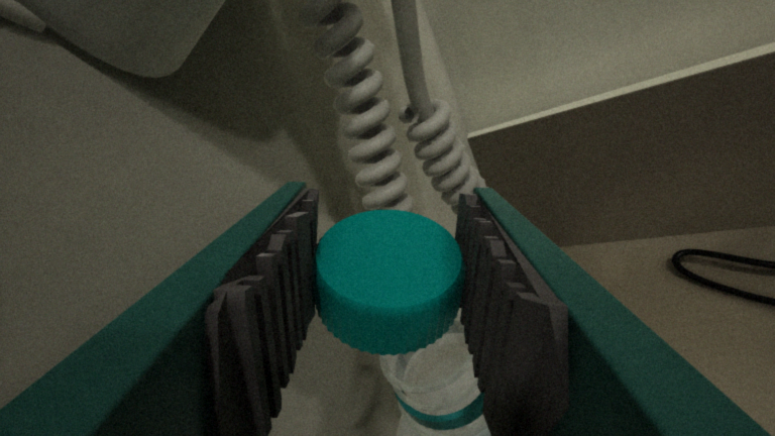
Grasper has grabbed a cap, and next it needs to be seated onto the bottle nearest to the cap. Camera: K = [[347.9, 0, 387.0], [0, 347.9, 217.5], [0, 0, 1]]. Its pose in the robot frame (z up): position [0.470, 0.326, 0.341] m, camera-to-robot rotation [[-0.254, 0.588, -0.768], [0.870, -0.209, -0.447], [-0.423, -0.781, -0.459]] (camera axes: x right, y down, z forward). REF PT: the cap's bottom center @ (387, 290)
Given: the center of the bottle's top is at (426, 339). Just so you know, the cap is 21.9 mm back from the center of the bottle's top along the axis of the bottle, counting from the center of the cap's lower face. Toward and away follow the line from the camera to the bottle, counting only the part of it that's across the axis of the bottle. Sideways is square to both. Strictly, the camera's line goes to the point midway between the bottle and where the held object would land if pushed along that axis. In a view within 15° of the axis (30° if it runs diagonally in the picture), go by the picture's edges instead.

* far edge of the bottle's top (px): (407, 308)
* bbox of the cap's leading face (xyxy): [314, 244, 459, 355]
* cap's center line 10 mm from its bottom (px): (388, 257)
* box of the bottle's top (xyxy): [378, 298, 479, 390]
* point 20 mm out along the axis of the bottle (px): (394, 286)
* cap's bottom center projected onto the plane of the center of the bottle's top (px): (424, 350)
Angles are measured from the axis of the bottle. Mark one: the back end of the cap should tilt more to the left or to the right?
left
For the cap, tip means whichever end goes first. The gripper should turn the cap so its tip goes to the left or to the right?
So the tip goes to the right.
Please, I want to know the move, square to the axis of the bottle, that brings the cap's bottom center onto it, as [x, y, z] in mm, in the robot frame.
[-3.3, 0.1, 0.0]
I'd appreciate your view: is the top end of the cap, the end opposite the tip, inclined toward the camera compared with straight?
Yes
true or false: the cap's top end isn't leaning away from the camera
true
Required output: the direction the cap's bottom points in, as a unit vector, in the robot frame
[0.03, -0.45, -0.89]
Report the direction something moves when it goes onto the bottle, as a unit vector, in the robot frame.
[0.00, 0.00, -1.00]
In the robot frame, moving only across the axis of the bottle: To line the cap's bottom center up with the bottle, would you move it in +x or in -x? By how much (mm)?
3.3 mm -x
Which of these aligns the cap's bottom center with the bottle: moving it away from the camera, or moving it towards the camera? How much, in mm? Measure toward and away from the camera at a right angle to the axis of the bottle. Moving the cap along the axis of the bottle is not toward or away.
2.6 mm away
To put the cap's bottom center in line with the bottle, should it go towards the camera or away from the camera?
away
